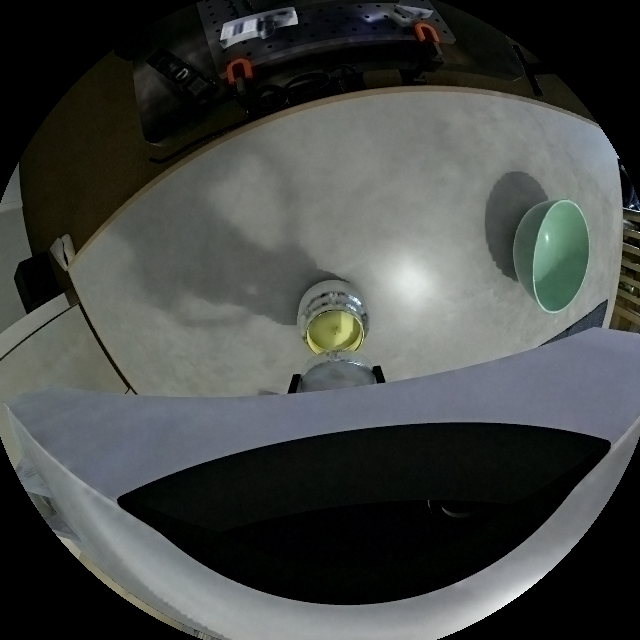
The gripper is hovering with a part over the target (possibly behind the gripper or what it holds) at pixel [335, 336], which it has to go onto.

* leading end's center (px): (337, 374)
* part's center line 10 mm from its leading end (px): (338, 383)
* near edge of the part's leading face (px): (335, 349)
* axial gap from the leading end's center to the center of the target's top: 42 mm
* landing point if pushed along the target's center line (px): (335, 348)
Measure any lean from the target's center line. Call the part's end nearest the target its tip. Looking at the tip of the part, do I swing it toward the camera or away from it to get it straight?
Away
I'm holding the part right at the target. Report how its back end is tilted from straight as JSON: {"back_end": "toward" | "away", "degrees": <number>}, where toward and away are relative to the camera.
{"back_end": "away", "degrees": 11}
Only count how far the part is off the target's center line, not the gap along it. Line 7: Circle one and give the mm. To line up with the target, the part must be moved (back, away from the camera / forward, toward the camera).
Forward, toward the camera, 14 mm
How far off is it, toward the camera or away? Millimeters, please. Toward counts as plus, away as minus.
-14 mm
